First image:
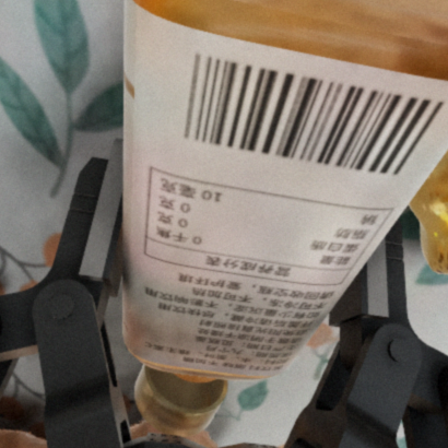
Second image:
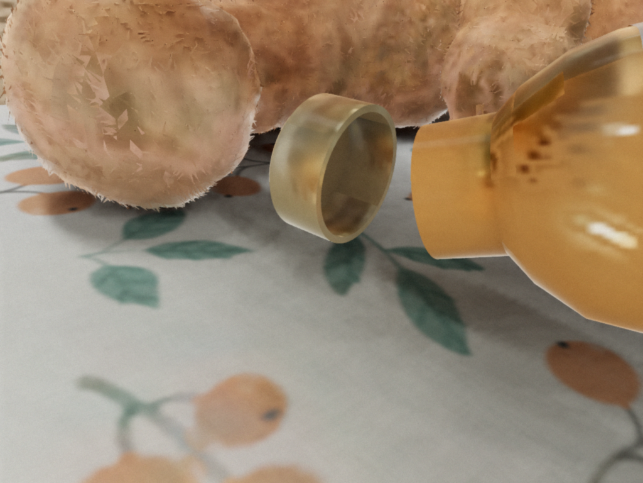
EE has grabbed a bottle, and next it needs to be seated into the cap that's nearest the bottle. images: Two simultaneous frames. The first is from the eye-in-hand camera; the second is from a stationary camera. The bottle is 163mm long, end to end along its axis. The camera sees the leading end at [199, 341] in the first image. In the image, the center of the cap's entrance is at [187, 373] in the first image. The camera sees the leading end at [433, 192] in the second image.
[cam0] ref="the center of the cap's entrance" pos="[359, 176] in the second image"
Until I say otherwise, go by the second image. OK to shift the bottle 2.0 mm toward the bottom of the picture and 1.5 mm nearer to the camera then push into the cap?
Not yet. Swing the bottle's back end 23° toward the bottom of the picture and 3° nearer to the camera, pivoting on its leading end. Then make that move, and guide it straight in.
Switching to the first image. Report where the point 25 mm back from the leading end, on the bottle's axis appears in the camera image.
[207, 314]
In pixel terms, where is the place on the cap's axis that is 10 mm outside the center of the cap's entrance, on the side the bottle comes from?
[194, 358]
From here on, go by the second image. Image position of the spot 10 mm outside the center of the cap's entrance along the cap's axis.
[390, 186]
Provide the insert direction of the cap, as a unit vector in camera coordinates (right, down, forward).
[-0.79, -0.33, 0.51]
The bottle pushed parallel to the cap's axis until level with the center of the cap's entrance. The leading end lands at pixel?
[364, 170]
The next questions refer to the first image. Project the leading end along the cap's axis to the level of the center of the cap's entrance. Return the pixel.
[182, 374]
